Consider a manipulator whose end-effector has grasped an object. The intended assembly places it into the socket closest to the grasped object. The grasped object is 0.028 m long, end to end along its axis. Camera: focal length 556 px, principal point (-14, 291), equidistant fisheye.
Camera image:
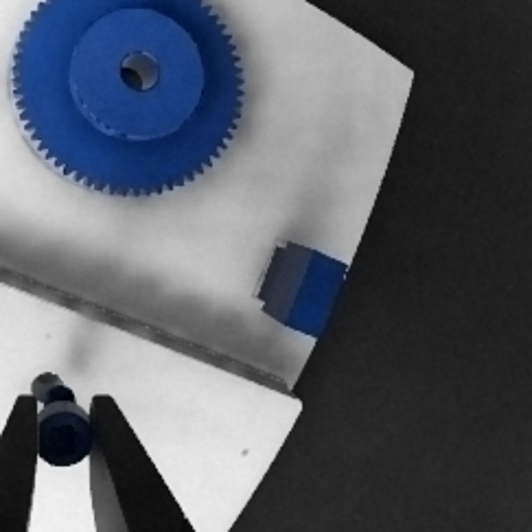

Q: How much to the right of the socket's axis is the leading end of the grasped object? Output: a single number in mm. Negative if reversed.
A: 2.7
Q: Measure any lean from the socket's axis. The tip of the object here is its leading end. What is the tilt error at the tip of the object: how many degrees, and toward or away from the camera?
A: 5.8° away from the camera
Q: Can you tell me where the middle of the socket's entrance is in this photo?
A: (48, 388)
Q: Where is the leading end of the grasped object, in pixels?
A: (59, 399)
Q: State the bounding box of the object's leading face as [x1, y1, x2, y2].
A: [43, 384, 75, 414]
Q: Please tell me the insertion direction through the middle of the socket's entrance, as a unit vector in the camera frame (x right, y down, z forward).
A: [0.07, -0.22, 0.97]
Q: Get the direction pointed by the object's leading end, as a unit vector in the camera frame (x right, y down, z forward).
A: [0.09, -0.12, 0.99]
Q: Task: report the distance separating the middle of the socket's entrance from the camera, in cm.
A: 15.2 cm
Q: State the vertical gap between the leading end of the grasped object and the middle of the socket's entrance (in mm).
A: 7.7
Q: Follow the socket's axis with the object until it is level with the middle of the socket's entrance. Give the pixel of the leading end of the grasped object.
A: (58, 388)
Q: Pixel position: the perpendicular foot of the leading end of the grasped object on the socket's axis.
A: (48, 399)
